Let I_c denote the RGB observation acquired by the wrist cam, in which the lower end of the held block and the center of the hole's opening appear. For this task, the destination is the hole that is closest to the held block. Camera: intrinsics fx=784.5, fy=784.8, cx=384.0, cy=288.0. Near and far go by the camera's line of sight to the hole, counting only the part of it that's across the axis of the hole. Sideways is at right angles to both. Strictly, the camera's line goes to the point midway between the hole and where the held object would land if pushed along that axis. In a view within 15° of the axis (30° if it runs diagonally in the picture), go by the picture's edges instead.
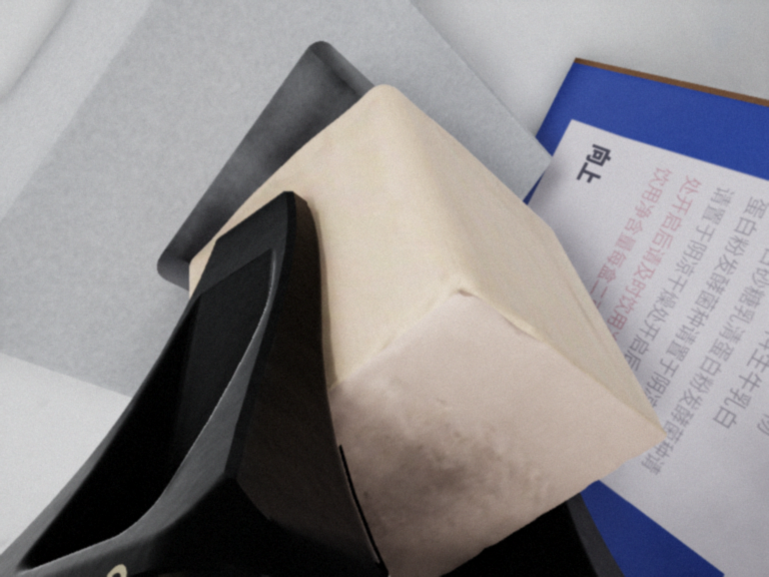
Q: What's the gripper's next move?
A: Tilt the held block's rear end 23° toward the top of the picture and 8° further from the camera, pivoting on its leading end. Move the held block 2.1 mm toward the bottom of the picture and 3.4 mm nearer to the camera. Then guide it straight in.
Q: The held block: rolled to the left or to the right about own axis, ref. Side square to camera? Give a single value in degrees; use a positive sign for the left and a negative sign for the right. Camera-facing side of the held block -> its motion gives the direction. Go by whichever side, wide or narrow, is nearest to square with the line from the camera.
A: 30
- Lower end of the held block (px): [374, 243]
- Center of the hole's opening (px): [327, 219]
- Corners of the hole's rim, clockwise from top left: [318, 32], [471, 176], [335, 363], [149, 271]
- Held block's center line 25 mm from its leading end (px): [397, 323]
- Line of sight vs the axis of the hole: 39°
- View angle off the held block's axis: 41°
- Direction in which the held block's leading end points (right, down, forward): [-0.19, -0.67, 0.72]
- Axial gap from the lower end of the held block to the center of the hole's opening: 13.8 mm
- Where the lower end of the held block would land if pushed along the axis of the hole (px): [342, 218]
